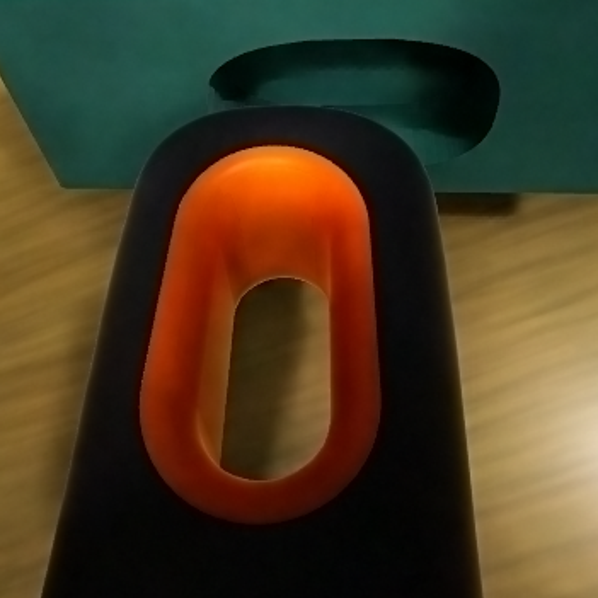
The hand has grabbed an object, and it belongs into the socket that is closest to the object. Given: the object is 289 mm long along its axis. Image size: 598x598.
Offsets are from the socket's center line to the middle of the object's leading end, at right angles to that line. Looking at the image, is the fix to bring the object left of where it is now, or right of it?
The fix is to bring it right.

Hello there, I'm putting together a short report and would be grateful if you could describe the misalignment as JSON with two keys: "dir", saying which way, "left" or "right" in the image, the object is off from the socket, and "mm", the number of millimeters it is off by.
{"dir": "left", "mm": 8.2}

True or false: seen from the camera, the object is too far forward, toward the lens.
False

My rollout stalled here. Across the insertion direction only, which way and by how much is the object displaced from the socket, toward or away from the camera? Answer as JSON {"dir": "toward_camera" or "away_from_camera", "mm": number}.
{"dir": "away_from_camera", "mm": 3.7}
